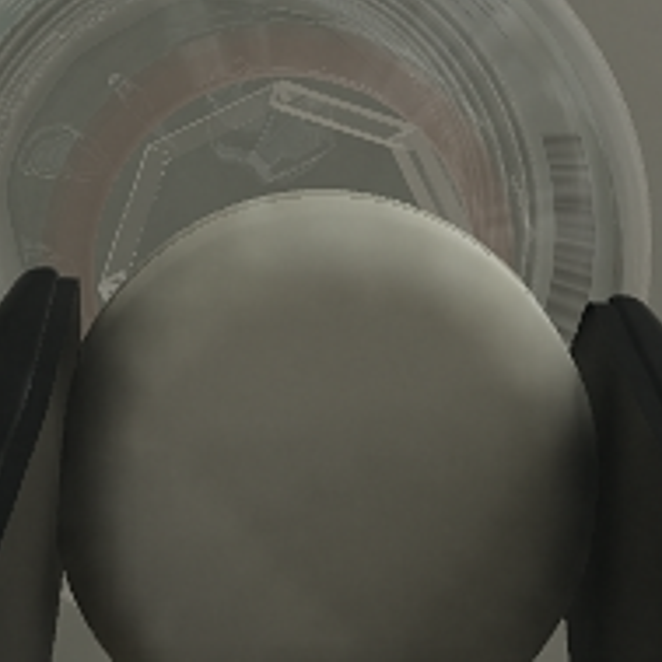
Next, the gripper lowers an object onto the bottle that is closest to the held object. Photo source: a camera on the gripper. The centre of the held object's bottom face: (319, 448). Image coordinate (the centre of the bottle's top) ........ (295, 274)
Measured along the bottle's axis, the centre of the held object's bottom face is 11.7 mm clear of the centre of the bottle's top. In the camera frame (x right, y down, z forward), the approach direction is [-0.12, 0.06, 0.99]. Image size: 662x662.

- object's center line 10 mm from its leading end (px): (330, 486)
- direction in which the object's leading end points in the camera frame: [-0.10, -0.01, 0.99]
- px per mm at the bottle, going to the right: 16.5
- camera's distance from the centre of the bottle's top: 13.4 cm
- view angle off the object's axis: 11 deg
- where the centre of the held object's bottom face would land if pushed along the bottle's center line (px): (306, 422)
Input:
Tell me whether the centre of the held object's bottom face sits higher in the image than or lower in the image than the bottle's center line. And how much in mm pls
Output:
9 mm lower
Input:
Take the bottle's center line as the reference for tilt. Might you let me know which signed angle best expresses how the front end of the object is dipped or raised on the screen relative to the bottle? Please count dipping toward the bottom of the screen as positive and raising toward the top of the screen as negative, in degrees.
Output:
-4°
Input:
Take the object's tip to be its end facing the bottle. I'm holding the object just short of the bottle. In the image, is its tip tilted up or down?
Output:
Up
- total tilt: 4 deg
